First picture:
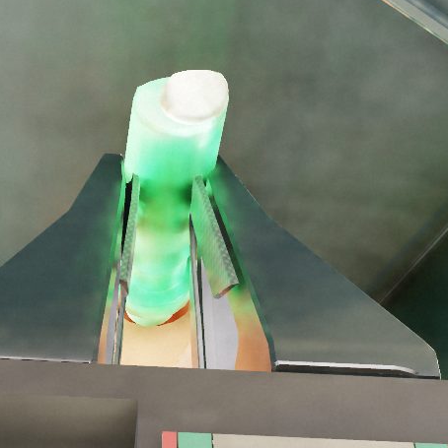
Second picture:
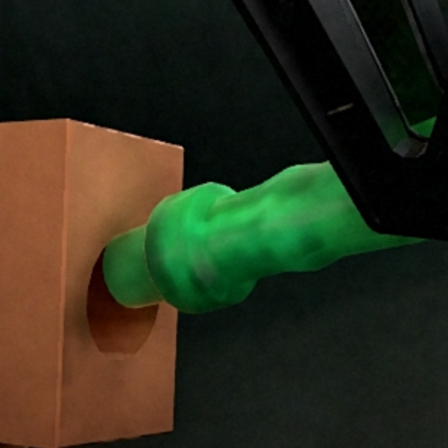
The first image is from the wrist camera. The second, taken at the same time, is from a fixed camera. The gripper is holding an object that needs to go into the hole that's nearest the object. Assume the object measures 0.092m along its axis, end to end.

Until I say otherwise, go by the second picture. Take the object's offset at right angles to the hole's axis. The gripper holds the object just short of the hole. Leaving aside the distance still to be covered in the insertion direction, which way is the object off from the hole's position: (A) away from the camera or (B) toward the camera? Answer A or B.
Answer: B

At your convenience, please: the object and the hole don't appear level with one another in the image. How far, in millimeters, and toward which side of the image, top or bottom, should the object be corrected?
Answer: Toward the bottom, 4.0 mm

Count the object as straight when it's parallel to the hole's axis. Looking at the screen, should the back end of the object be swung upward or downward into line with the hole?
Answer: downward

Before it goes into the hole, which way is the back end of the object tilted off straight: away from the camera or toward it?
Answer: The back end is tilted 8° toward the camera.
